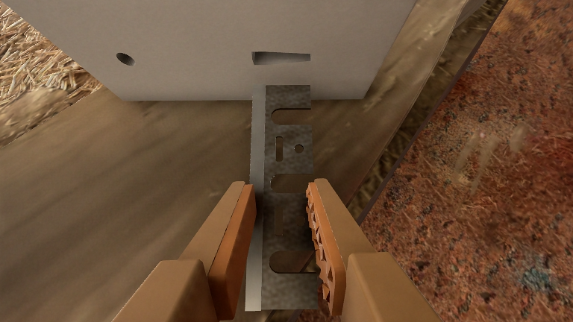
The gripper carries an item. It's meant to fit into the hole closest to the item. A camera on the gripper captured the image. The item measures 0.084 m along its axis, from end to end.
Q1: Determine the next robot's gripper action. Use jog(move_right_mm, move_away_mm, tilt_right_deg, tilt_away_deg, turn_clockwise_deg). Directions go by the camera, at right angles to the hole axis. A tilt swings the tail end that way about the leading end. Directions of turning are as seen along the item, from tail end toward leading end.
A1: jog(0.0, 4.5, 0, -10, 0)
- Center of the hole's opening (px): (281, 58)
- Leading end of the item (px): (281, 86)
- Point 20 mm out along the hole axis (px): (281, 89)
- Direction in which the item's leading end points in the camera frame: [-0.01, -0.98, 0.21]
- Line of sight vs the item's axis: 56°
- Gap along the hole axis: 22 mm
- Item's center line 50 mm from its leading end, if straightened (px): (280, 202)
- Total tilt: 10°
